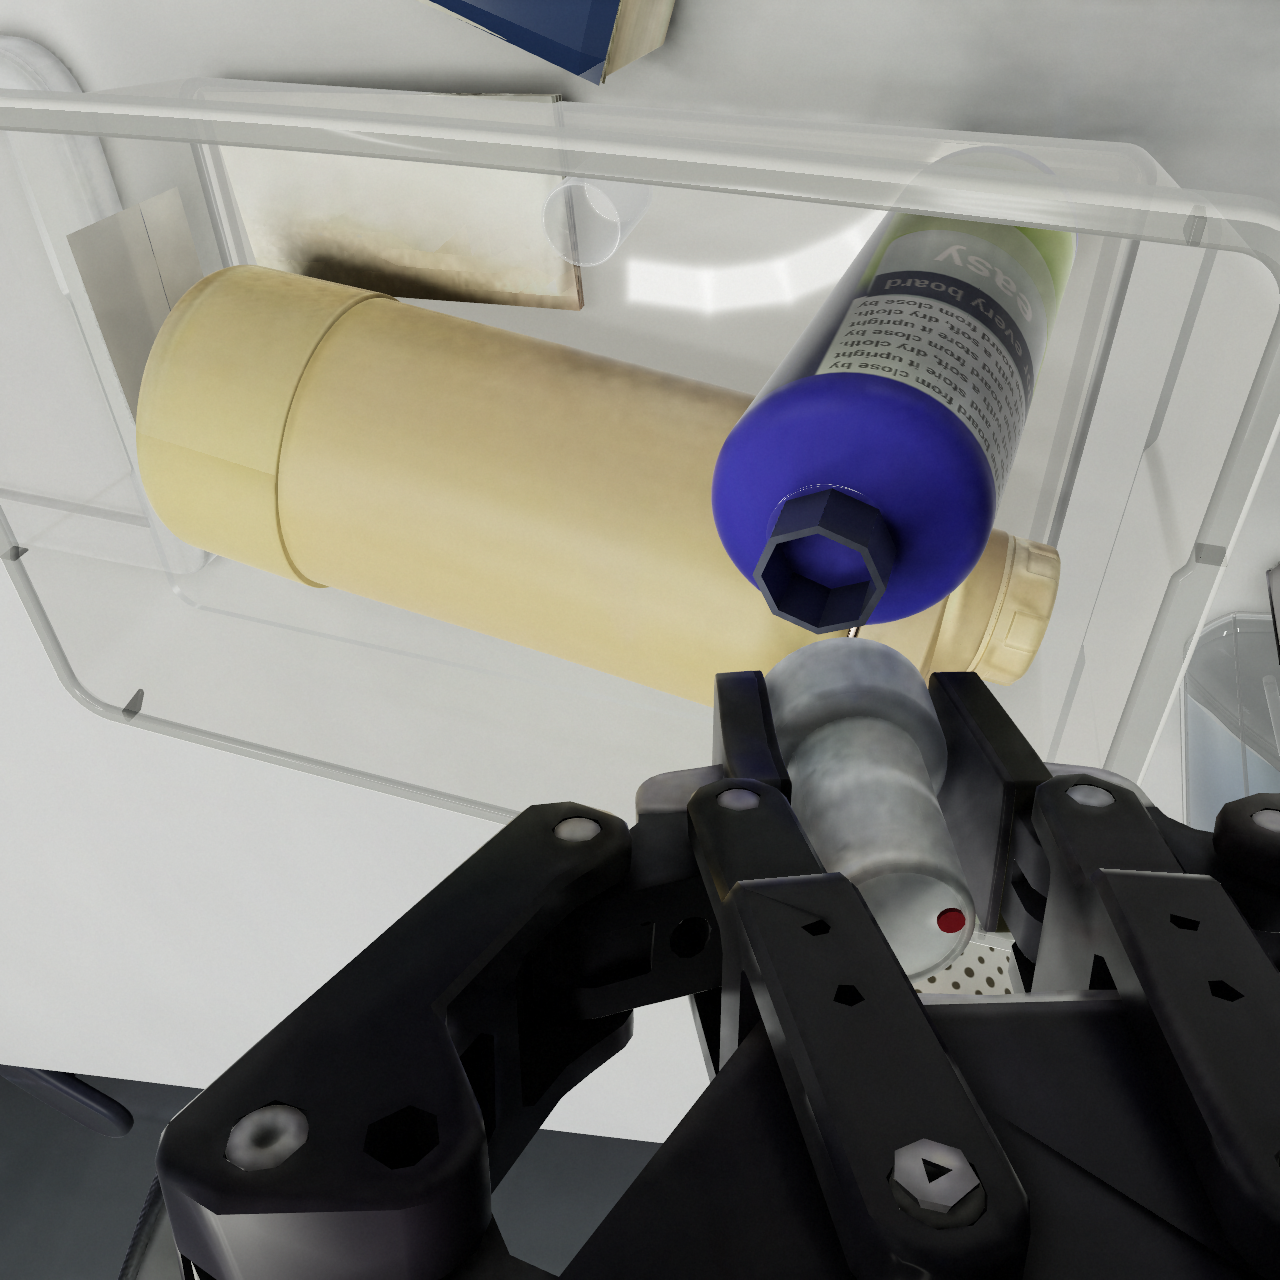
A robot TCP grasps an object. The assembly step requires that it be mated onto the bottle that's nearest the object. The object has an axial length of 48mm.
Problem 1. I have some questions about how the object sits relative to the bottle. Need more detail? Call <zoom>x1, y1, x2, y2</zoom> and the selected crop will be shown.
<zoom>490, 400, 1170, 1080</zoom>
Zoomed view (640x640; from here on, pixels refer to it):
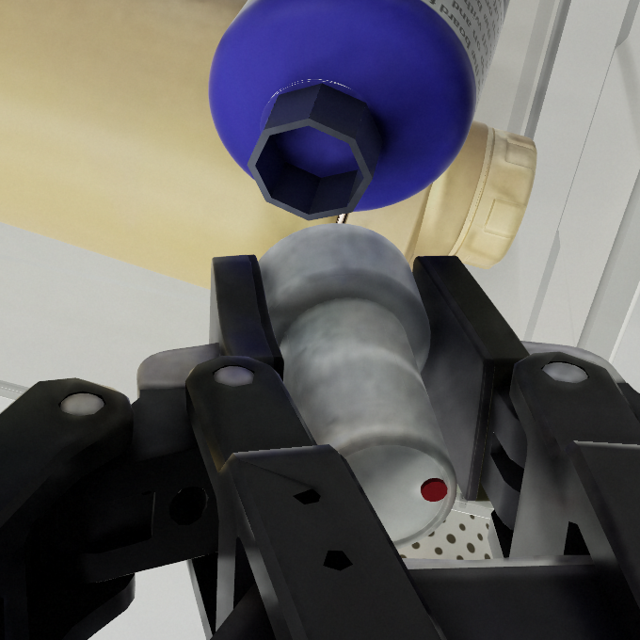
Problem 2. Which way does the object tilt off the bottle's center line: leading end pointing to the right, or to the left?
Left
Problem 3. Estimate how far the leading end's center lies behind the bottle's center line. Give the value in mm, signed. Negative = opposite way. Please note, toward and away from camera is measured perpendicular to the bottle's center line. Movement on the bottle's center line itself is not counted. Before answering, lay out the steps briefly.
Leading end at (328, 298), bottle at (308, 171)
Gap along the axis ≈ 26.4 mm
Pushed straight on, it lands at (356, 201)
Its miss has a component of 14.7 px away from the viewer
Scale that way ≈ 4.36 px/mm
Offset = 14.7 / 4.36 = 3.4 mm
So: 3.4
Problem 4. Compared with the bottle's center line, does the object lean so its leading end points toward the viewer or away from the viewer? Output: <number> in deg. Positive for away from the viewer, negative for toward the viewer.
17
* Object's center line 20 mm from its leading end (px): (352, 368)
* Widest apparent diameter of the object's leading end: 173 px
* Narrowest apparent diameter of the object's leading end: 145 px
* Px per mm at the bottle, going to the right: 5.6
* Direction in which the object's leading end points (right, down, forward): [-0.02, -0.45, 0.89]
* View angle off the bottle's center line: 38°
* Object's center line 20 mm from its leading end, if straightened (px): (302, 387)
